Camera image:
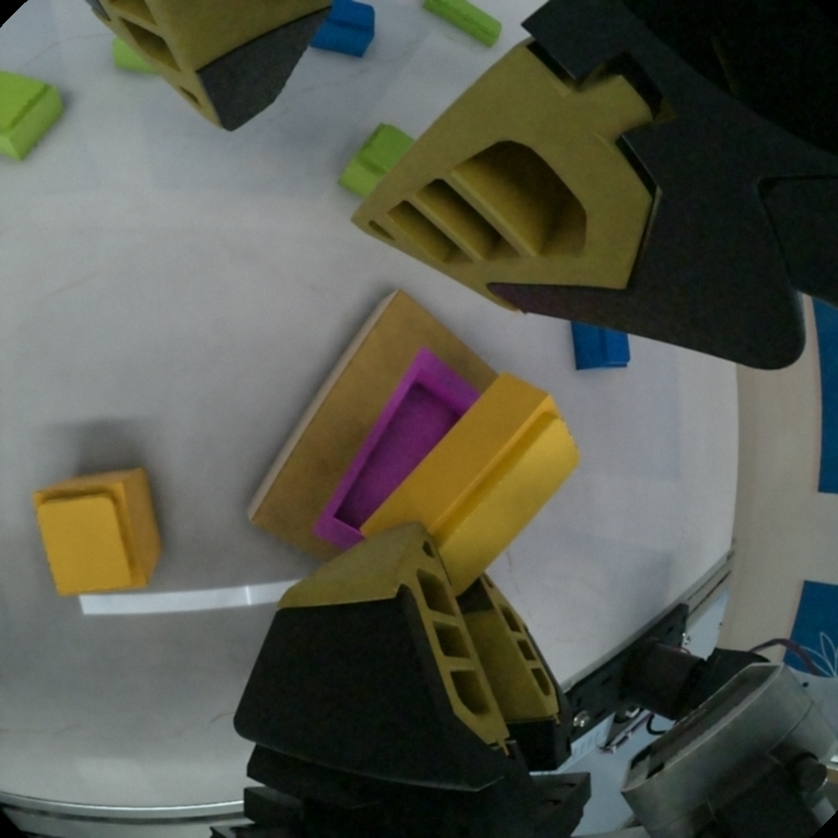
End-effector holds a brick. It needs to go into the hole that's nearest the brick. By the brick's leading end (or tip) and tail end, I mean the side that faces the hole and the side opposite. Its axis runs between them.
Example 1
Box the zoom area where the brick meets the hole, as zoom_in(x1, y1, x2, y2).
zoom_in(280, 340, 610, 670)
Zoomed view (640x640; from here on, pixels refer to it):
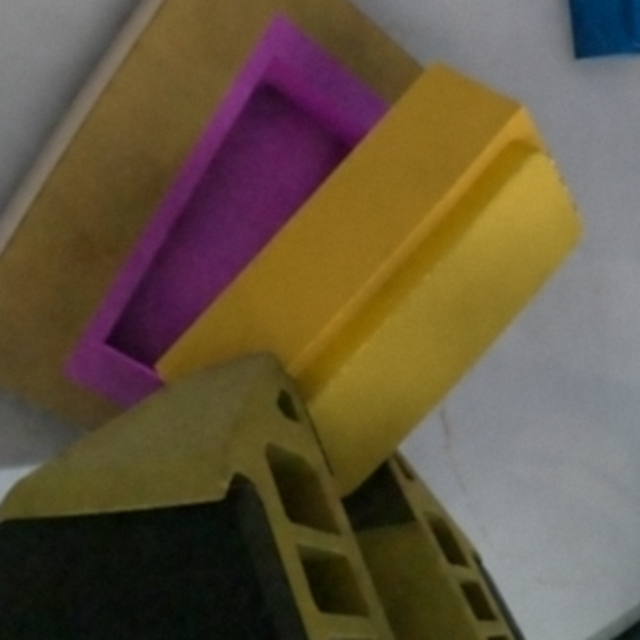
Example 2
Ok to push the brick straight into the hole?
Not yet. Tilt the brick's tail end 23° up in the image and 10° closer to the camera, pivoting on its leading end. Twist it 4° counterclockwise, as seen from its tail end. Then slide it straight in.
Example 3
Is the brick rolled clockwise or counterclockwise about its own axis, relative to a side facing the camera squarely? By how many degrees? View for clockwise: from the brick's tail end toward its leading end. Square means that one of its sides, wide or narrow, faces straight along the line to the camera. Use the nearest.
0°
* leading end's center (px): [345, 259]
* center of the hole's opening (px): [258, 240]
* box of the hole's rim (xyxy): [100, 53, 390, 422]
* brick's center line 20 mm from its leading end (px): [422, 328]
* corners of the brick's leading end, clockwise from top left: [434, 59], [503, 167], [267, 425], [153, 365]
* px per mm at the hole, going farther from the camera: 4.4
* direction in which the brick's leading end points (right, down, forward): [-0.49, -0.41, 0.76]
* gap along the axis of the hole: 30.9 mm
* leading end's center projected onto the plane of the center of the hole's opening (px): [258, 242]
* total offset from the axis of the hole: 0.4 mm
